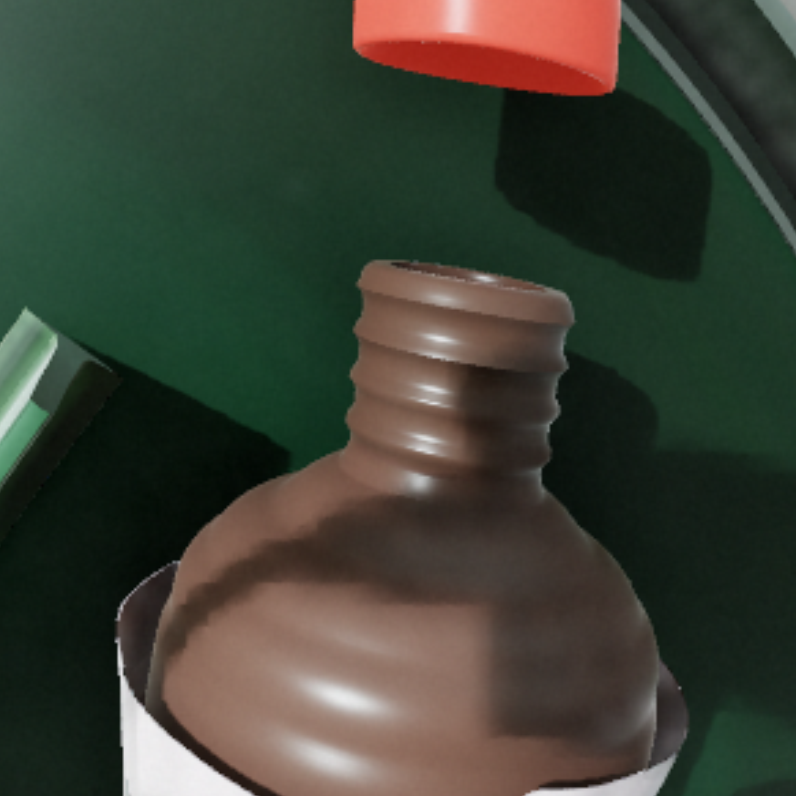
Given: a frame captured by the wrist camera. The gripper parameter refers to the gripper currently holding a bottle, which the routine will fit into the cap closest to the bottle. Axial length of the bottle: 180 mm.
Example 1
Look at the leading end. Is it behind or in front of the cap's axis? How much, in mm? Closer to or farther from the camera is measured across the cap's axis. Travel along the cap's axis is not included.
In front, 0.1 mm
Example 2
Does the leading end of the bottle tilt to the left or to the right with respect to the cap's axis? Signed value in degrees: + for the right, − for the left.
0
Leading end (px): (469, 274)
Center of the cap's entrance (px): (484, 67)
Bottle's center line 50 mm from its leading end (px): (410, 659)
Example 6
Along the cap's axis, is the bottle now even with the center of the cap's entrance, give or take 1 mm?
No
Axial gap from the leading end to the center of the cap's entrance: 24.2 mm
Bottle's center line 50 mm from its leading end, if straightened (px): (408, 658)
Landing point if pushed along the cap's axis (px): (488, 67)
